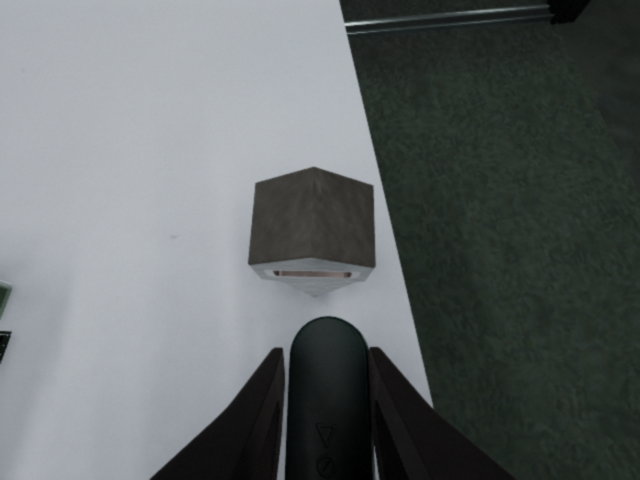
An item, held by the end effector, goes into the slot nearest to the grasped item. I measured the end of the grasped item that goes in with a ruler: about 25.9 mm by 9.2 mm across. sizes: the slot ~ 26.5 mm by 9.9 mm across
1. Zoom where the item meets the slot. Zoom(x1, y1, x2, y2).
zoom(210, 200, 490, 480)
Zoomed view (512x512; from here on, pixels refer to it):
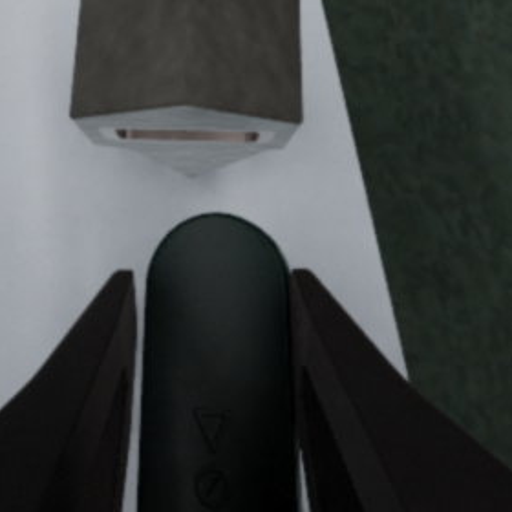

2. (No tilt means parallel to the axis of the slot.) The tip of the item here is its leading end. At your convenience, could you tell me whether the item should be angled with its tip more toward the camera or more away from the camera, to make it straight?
Toward

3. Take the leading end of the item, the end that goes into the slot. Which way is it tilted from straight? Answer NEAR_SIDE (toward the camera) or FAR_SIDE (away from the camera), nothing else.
FAR_SIDE

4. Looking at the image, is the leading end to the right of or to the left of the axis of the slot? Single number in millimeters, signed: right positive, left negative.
6.4

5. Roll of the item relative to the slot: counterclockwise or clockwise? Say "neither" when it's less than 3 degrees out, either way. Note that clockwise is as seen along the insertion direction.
counterclockwise

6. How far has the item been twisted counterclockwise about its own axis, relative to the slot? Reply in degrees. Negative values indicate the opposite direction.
15

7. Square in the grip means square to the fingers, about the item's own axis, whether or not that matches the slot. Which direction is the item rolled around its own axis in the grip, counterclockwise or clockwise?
counterclockwise

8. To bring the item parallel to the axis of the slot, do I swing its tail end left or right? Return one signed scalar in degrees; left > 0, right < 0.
1

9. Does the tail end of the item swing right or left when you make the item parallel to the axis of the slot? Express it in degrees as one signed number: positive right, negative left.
-1

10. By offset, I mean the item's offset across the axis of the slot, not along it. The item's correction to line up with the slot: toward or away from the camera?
Toward

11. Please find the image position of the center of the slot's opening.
(187, 135)

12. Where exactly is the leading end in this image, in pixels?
(219, 214)

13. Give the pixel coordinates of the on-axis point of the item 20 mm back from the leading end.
(219, 329)

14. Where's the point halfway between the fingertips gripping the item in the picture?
(212, 296)

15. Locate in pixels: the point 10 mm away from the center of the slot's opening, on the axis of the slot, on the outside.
(185, 189)

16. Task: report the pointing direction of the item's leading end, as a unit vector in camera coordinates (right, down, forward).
[0.01, -0.94, 0.33]

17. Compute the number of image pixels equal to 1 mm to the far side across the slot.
1.1

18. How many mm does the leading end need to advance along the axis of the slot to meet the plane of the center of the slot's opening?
13.9 mm

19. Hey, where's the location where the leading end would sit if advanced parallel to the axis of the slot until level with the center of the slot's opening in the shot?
(220, 141)

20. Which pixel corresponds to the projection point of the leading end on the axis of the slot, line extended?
(184, 211)

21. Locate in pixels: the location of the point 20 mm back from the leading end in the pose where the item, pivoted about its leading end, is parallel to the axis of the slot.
(217, 329)

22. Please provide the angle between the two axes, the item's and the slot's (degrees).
2
